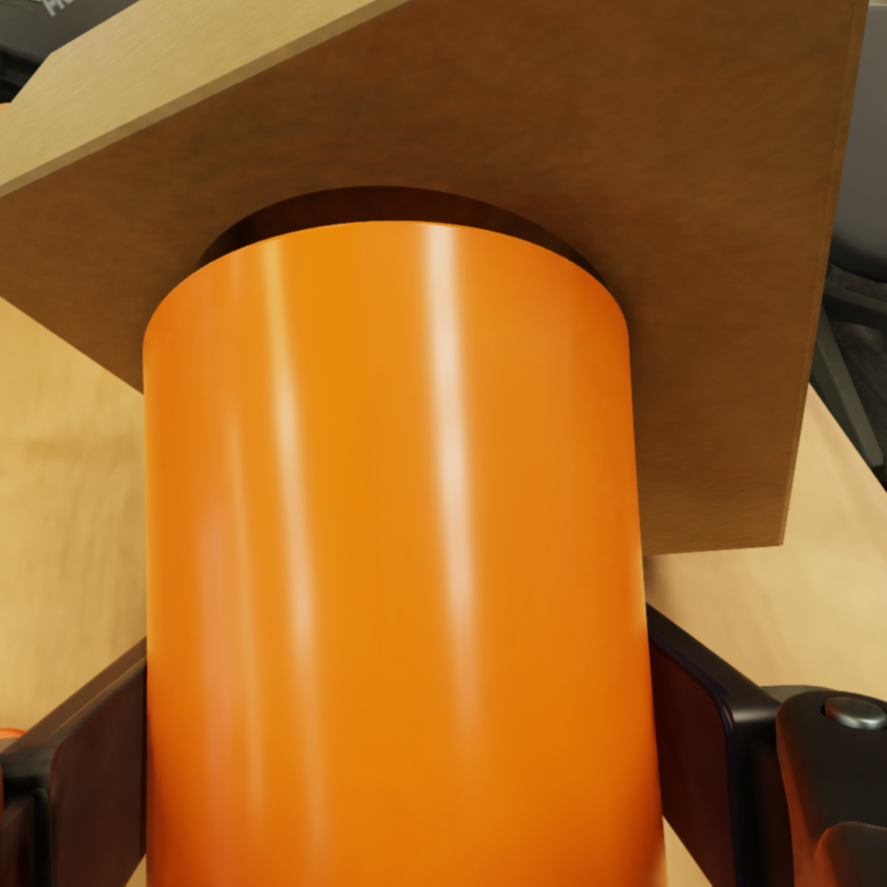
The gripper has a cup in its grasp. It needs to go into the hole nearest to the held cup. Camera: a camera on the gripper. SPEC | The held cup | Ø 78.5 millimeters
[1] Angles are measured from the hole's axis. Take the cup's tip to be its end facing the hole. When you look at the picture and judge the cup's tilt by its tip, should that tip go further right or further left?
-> The tip should go further right.
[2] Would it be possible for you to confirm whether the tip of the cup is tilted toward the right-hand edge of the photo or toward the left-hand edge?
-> It is tilted toward the left-hand edge.
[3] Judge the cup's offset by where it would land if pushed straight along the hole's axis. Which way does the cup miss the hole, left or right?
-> left
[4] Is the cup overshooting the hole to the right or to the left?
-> left
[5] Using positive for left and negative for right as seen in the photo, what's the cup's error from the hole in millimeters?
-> +2 mm
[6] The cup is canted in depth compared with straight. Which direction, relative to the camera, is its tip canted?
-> Toward the camera
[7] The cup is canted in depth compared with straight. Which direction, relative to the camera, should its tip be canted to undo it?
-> Away from the camera
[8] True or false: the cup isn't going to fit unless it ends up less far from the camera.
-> False
